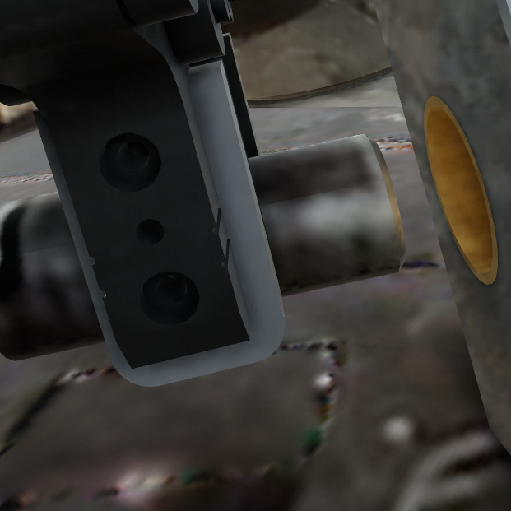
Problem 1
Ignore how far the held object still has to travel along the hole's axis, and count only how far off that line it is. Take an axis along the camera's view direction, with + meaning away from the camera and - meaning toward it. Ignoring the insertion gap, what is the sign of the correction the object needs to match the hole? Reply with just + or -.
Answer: -
